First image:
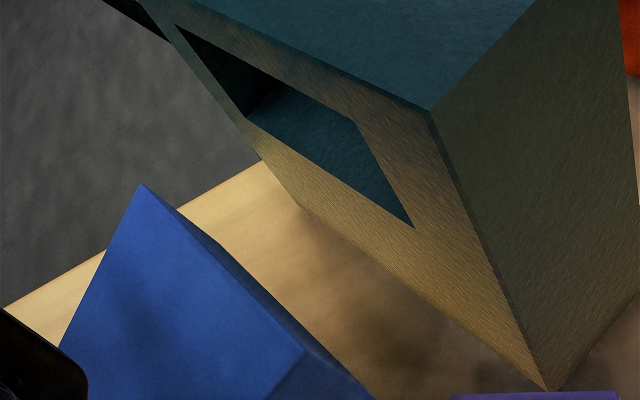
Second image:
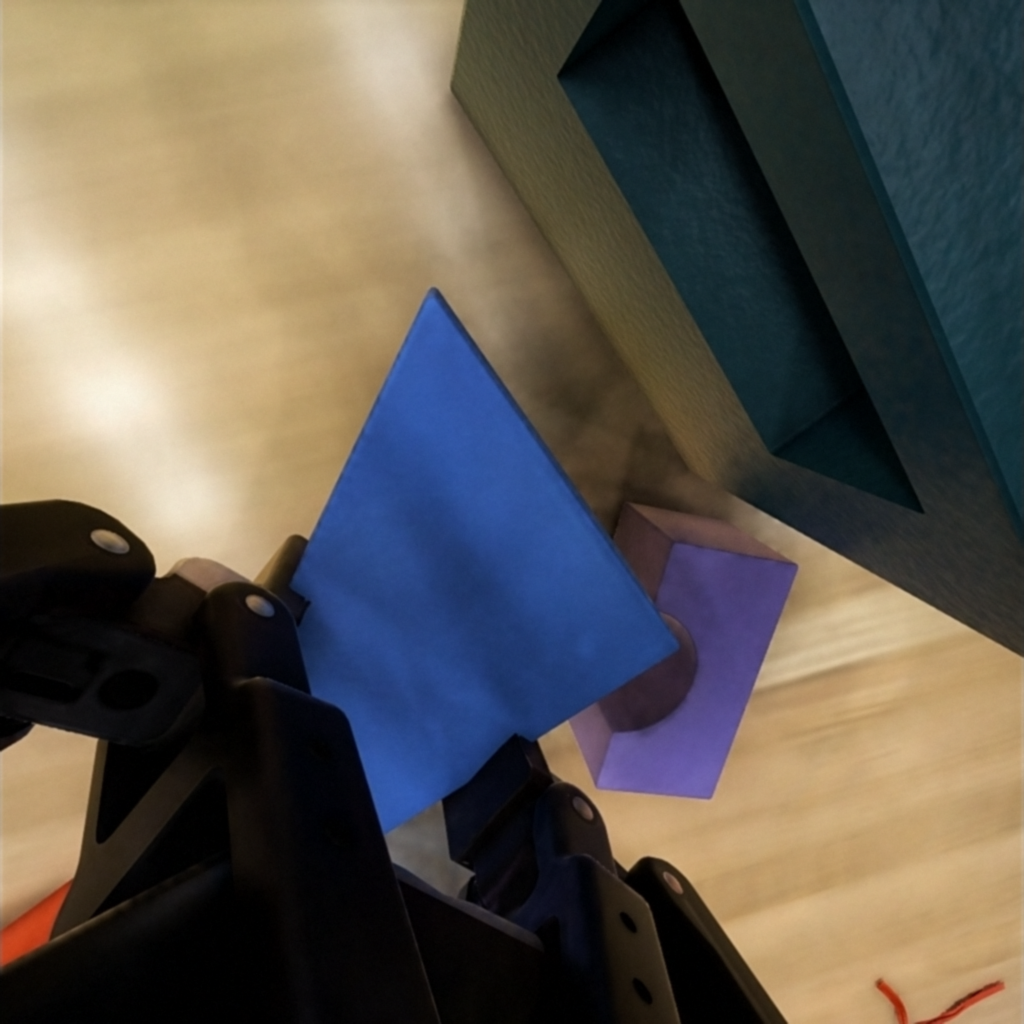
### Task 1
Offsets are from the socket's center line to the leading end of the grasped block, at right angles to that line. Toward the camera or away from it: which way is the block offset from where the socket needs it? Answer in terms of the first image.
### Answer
Away
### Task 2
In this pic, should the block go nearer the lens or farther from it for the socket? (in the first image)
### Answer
Nearer
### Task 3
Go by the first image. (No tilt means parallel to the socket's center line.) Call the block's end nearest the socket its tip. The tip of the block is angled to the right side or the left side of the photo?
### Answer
It is angled to the left side.
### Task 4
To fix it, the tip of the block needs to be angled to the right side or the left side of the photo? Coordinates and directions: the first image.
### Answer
It needs to be angled to the right side.
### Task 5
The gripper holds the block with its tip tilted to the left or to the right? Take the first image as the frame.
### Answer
The tip is tilted to the left.
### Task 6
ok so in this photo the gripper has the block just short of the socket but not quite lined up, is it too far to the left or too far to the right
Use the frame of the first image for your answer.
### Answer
too far to the right
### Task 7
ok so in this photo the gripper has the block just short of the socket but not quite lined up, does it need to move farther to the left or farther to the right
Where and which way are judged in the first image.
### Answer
farther to the left
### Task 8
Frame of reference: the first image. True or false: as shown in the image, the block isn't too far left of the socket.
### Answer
True
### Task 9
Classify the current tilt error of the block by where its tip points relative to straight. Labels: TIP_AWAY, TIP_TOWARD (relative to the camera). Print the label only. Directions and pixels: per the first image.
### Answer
TIP_TOWARD
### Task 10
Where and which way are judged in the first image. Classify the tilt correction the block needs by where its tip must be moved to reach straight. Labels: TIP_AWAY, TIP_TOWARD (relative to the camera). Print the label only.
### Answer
TIP_AWAY
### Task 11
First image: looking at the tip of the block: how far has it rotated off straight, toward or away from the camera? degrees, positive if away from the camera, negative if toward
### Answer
-4°
